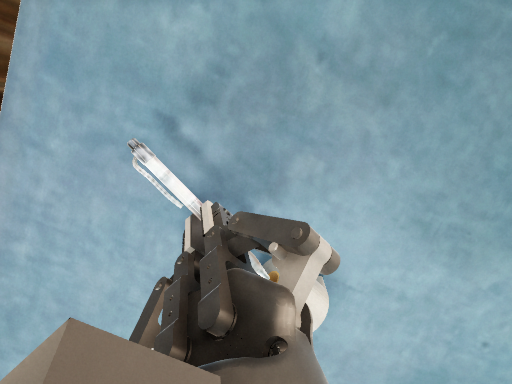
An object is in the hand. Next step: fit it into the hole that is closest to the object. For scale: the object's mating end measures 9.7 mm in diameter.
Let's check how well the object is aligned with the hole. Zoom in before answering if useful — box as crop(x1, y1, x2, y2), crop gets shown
crop(210, 230, 310, 330)
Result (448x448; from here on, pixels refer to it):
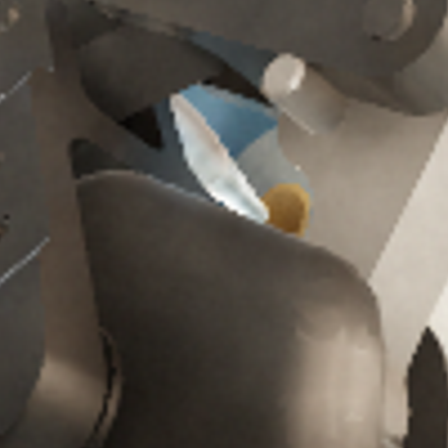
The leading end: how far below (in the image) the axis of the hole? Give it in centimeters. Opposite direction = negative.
0.0
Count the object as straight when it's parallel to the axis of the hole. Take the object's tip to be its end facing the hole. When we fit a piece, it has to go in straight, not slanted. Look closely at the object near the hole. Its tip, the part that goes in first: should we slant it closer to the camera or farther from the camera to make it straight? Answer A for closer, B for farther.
B
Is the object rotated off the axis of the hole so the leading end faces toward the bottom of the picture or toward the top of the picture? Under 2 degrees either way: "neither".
Down
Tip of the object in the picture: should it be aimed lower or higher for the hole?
higher
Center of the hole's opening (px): (273, 225)
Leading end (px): (262, 219)
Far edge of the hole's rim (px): (254, 211)
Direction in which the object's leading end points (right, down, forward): [0.67, 0.72, 0.18]
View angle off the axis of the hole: 54 degrees
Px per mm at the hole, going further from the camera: 3.5
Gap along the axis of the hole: 0.2 cm
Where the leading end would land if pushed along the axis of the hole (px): (272, 226)
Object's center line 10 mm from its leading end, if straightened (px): (224, 188)
